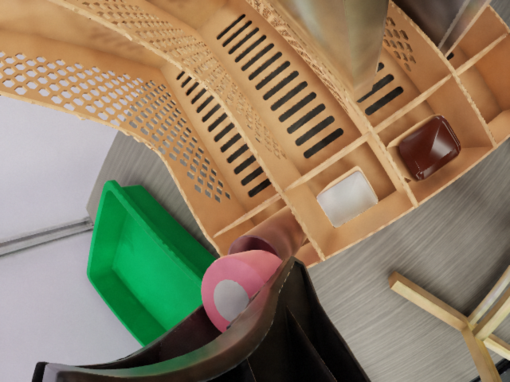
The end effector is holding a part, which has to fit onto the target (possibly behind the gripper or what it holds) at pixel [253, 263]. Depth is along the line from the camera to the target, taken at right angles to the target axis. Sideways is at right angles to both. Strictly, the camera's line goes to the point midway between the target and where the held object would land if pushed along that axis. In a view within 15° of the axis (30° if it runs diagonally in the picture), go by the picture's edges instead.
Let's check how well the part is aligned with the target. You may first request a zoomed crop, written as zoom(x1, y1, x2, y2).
zoom(170, 170, 370, 370)
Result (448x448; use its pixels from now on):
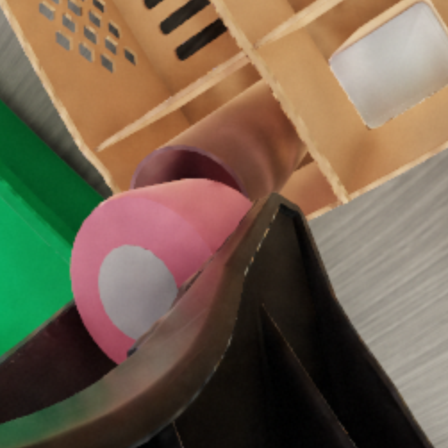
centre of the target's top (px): (187, 208)
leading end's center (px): (201, 266)
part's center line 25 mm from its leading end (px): (137, 294)
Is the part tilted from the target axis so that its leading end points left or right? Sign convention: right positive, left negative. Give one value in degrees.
15
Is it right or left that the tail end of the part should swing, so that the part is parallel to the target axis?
right
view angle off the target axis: 34 deg
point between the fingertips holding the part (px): (178, 228)
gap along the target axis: 32.8 mm
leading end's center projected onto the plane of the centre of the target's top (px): (243, 213)
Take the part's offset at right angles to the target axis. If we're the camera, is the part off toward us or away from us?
toward us
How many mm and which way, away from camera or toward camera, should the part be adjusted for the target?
11.9 mm away from the camera.
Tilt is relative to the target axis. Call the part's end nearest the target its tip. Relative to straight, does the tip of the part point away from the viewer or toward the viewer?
away
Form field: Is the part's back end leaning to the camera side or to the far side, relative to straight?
The back end leans 3° to the camera side.
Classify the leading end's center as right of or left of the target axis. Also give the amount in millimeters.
right, 13.6 mm
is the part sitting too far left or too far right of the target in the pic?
too far right
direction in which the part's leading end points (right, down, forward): [0.55, 0.08, 0.83]
